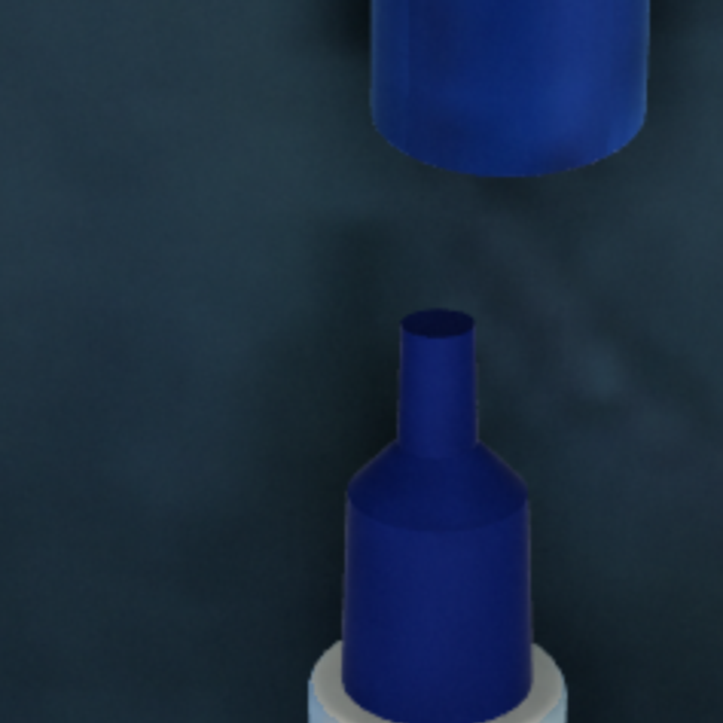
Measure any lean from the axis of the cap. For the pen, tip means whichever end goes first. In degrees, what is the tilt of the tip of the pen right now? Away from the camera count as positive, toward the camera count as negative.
+11°
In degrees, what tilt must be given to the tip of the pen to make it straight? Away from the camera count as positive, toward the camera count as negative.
-11°
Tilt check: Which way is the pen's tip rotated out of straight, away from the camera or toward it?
The tip is rotated 11° away from the camera.
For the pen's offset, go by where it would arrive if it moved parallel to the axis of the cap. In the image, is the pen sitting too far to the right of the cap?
No
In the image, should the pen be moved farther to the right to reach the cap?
Yes
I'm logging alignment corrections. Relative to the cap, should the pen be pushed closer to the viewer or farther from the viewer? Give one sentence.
It should be pushed farther from the viewer.
